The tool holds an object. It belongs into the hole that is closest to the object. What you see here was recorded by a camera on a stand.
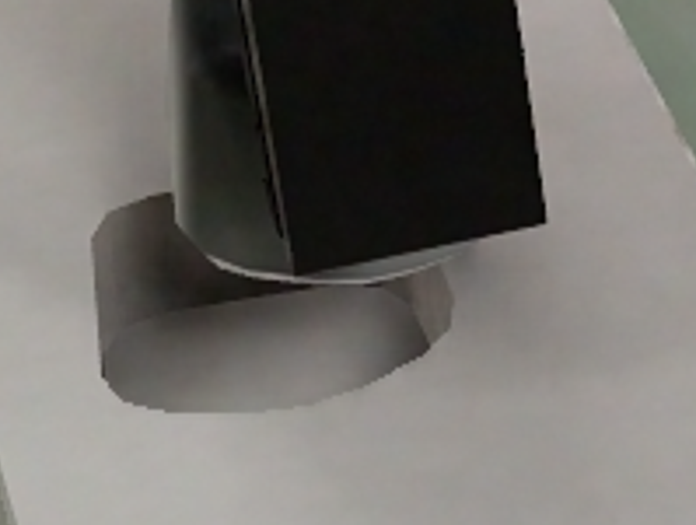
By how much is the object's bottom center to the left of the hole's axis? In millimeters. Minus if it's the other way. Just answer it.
-4.5
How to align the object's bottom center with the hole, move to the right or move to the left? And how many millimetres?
4.5 mm left
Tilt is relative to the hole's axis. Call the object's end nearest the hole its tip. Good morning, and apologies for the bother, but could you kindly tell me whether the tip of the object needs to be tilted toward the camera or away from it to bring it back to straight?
Away
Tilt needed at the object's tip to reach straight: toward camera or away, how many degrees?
Away, 2°
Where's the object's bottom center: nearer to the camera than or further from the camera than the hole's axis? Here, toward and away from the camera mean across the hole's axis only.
Further
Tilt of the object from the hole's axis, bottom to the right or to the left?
Left
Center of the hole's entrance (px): [261, 291]
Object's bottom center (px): [323, 196]
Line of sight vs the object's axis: 62°
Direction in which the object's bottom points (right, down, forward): [-0.02, 0.92, 0.40]
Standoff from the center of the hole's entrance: 4.6 mm
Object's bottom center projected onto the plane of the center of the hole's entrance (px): [329, 258]
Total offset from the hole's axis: 5.7 mm
